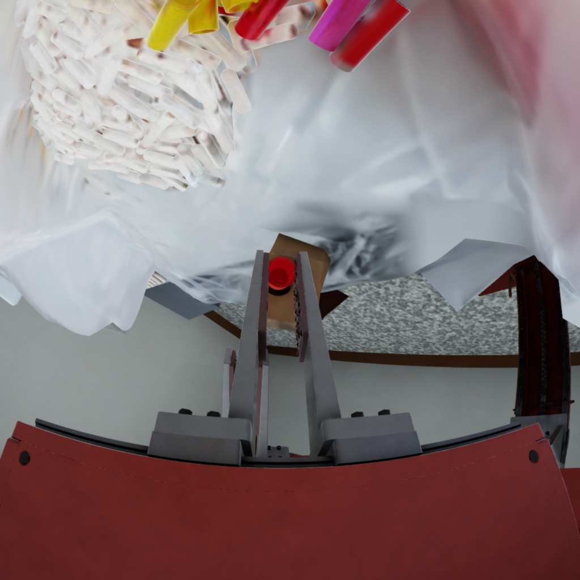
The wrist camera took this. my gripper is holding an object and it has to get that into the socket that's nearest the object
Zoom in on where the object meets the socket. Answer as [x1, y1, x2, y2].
[210, 220, 320, 330]
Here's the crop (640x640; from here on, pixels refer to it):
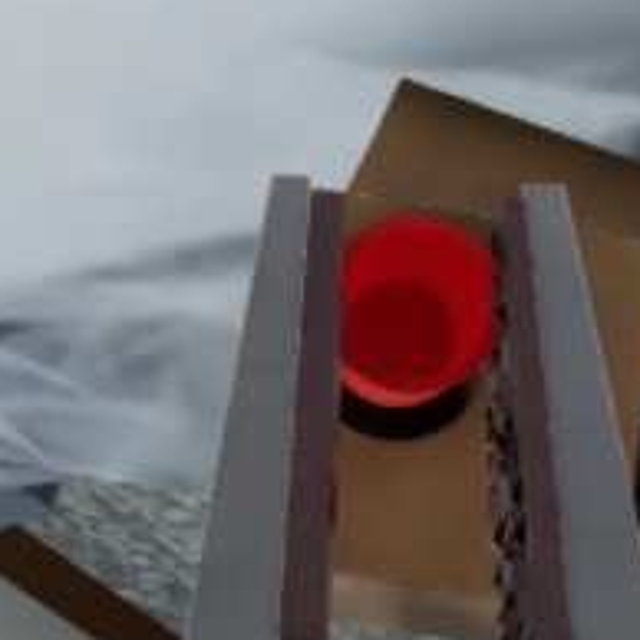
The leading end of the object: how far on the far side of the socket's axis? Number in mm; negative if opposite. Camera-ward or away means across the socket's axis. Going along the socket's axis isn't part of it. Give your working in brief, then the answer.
Leading end at (396, 339), socket at (396, 354)
Gap along the axis ≈ 3.0 mm
Pushed straight in, it lands at (395, 346)
Its miss has a component of 7.0 px away from the camera
Scale that way ≈ 8.57 px/mm
Offset = 7.0 / 8.57 = 0.8 mm
So: +0.8
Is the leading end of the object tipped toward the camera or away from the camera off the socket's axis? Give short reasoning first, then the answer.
Leading end at (396, 339)
30 mm back along its center line: (407, 317)
If it were straight, that would be at (410, 251)
The difference has a component of 63.1 px toward the camera
At about 10.19 px/mm, that's 63.1 / 10.19 = 6.2 mm
Its back end leans asin(6.2 / 30) = 12° that way, so its leading end points away from the camera
So: away
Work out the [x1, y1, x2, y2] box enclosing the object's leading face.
[328, 272, 464, 407]
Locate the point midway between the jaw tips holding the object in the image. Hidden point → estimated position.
(413, 278)
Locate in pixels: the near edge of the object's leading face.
(385, 406)
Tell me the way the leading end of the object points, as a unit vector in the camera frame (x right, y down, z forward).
[-0.08, 0.03, 1.00]
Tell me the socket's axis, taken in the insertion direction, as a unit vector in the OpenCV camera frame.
[-0.08, 0.24, 0.97]
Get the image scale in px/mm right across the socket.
9.0
